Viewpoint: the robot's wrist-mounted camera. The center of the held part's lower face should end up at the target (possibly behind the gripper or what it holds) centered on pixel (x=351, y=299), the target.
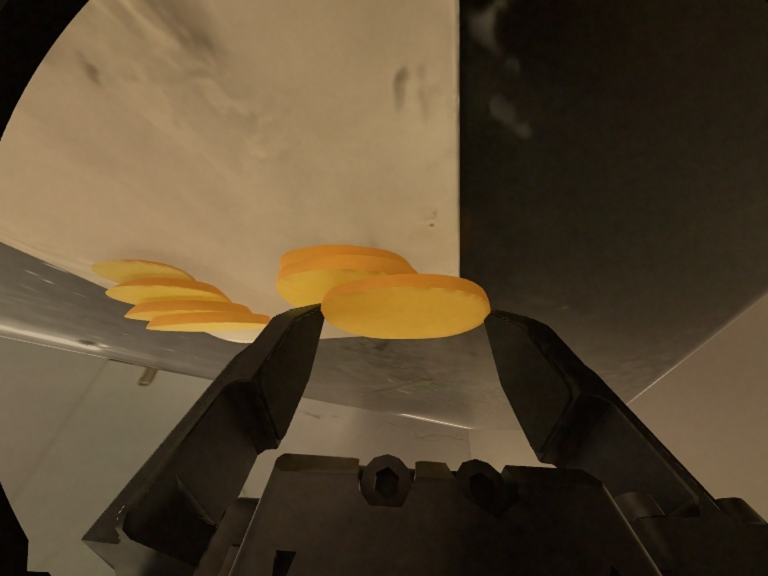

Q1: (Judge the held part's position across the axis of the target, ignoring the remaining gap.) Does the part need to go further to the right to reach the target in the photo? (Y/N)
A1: N
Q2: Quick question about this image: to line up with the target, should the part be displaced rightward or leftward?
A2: It should be displaced leftward.
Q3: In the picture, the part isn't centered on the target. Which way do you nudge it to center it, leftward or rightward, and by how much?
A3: Leftward, 24.7 mm
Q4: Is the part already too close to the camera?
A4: Yes
